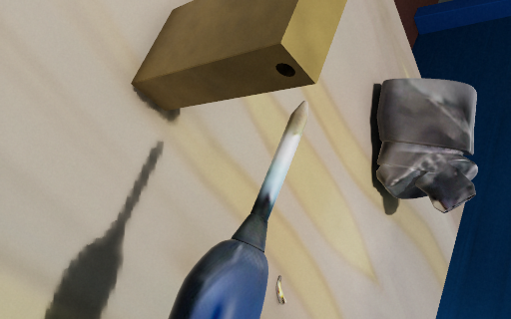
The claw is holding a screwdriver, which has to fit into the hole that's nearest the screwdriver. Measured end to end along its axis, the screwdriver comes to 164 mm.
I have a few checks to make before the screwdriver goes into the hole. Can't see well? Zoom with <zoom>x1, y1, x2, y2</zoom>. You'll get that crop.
<zoom>230, 20, 390, 180</zoom>
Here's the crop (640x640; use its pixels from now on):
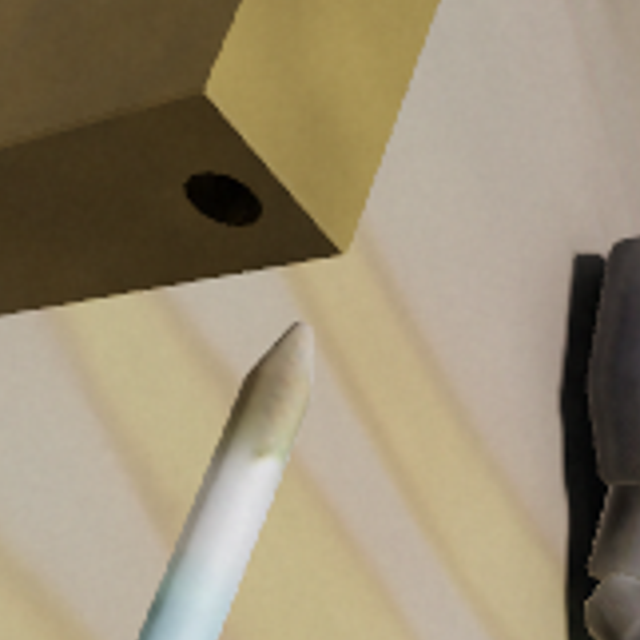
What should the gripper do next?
Tilt the screwdriver's back end 3.2° toward the camera, pivoting on its leading end. Move the screwdriver 9.8 mm left. Then slide it straight in.
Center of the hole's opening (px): (223, 199)
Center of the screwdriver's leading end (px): (303, 324)
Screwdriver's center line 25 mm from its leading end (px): (199, 599)
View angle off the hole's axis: 55.6°
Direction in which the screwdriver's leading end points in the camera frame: [0.35, -0.88, 0.33]
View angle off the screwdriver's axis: 61.5°
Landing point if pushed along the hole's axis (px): (333, 242)
